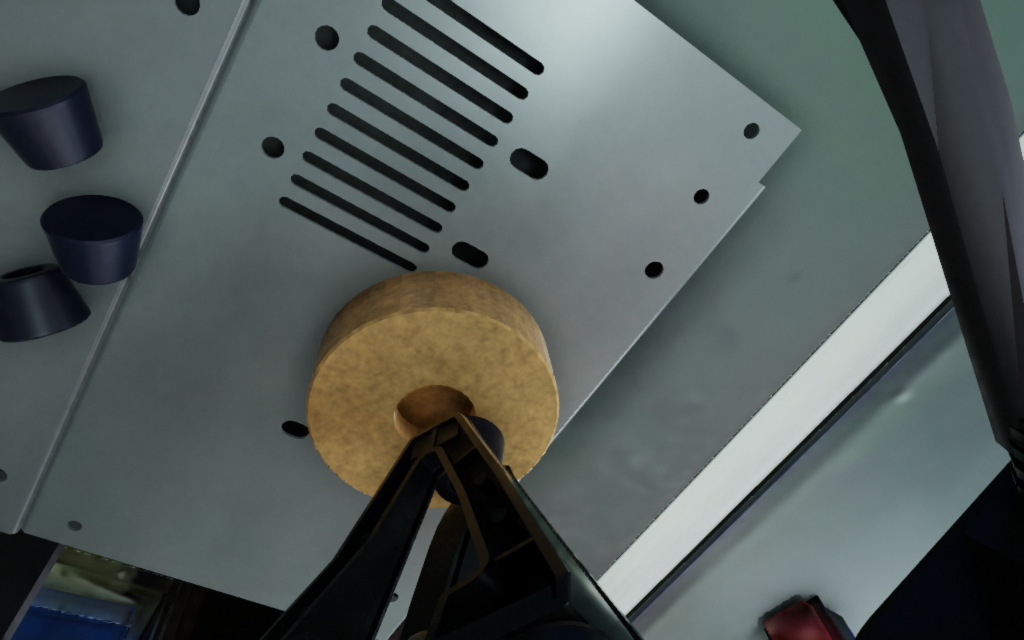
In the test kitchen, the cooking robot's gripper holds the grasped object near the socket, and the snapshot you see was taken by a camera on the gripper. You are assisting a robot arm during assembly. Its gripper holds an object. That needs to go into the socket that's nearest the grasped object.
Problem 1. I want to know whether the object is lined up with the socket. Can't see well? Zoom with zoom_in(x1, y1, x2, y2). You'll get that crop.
zoom_in(360, 310, 610, 560)
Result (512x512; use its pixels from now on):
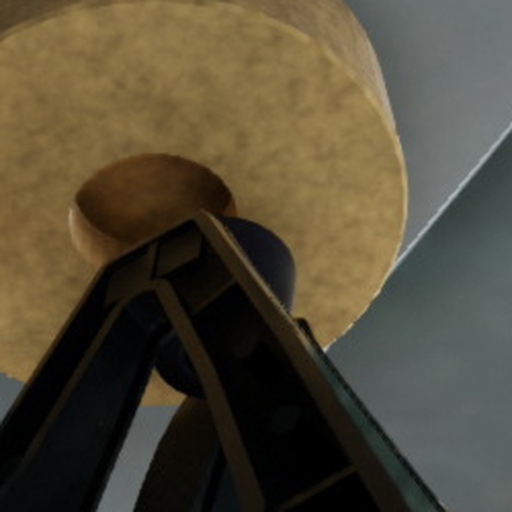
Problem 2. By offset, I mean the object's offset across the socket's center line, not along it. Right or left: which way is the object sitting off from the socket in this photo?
right
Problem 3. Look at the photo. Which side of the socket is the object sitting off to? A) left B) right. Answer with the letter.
B
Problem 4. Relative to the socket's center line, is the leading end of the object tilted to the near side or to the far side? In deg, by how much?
Near side, 1°
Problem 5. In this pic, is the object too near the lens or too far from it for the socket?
Too far
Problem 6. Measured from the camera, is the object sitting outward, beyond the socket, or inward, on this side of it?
Outward
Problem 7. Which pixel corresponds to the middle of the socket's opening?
(153, 222)
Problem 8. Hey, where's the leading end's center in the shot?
(216, 276)
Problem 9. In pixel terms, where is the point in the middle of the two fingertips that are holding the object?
(214, 302)
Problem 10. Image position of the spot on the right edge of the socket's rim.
(237, 218)
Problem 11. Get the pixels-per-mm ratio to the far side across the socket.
6.8
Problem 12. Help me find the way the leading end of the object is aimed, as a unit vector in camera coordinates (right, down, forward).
[-0.08, -0.52, 0.85]
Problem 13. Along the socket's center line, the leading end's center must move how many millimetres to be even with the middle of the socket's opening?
7 mm
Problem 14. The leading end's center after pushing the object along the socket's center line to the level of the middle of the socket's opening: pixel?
(213, 236)
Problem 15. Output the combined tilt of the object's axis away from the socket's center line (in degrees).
1°
